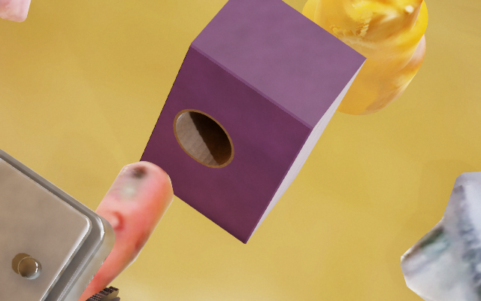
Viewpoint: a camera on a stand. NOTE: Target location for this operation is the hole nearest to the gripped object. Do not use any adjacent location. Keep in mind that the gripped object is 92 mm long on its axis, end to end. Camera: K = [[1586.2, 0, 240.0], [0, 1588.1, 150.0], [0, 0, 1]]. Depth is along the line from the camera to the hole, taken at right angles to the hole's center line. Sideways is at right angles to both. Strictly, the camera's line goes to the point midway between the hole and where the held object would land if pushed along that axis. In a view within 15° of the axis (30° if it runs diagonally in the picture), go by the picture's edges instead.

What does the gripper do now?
Tilt the gripped object's rear end 6° left and 7° towards the camera, pivoting on its leading end. Shift the gripped object 5.7 mm right and 13.3 mm towards the camera. Then slide it straight in.
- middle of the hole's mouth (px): (203, 139)
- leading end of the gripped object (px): (154, 174)
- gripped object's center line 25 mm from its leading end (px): (119, 227)
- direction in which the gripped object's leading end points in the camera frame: [0.46, -0.74, 0.49]
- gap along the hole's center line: 17.1 mm
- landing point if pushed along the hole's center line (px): (178, 145)
